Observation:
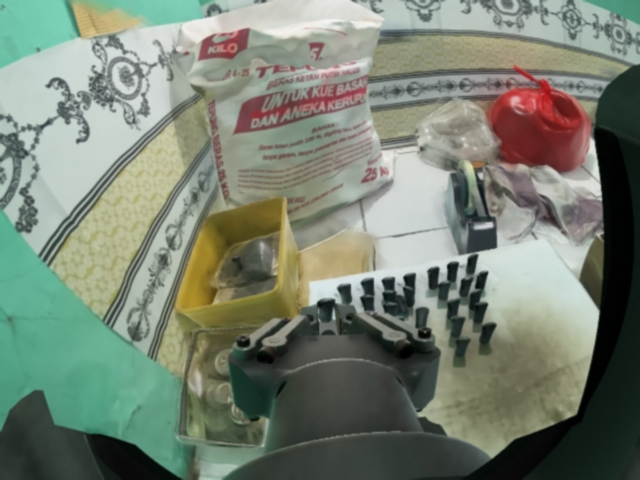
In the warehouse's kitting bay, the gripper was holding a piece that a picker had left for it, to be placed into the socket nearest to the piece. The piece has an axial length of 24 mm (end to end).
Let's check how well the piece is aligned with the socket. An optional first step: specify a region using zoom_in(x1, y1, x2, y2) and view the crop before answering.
zoom_in(290, 270, 390, 370)
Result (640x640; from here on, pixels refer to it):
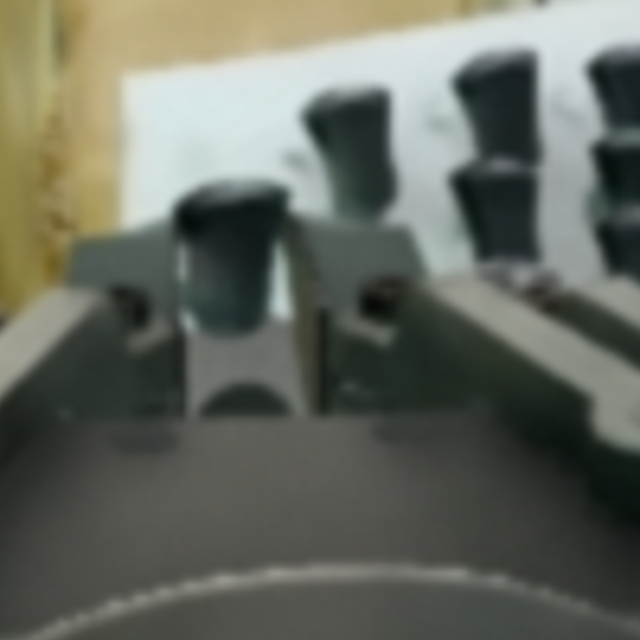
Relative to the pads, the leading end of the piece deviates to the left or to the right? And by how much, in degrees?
1 deg left
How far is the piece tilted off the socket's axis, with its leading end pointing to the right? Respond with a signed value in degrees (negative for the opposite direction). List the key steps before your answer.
Leading end at [228, 303]
20 mm back along its center line: [231, 214]
If it were straight, that would be at [194, 216]
The difference has a component of 34.6 px to the right
At about 8.41 px/mm, that's 34.6 / 8.41 = 4.1 mm
Its top leans asin(4.1 / 20) = 12° that way, so its leading end points to the left
So: -12
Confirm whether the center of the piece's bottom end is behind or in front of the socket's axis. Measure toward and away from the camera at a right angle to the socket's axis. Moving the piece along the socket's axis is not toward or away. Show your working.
Leading end at [228, 303], socket at [241, 424]
Gap along the axis ≈ 20.6 mm
Pushed straight in, it lands at [258, 381]
Its miss has a component of 34.0 px away from the viewer
Scale that way ≈ 6.28 px/mm
Offset = 34.0 / 6.28 = 5.4 mm
So: behind
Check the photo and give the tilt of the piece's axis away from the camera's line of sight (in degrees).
32
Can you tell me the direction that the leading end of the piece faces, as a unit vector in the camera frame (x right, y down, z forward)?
[0.00, 0.74, 0.68]
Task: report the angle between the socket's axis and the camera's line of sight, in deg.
30
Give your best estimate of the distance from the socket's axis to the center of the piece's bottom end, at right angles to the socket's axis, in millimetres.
6.9
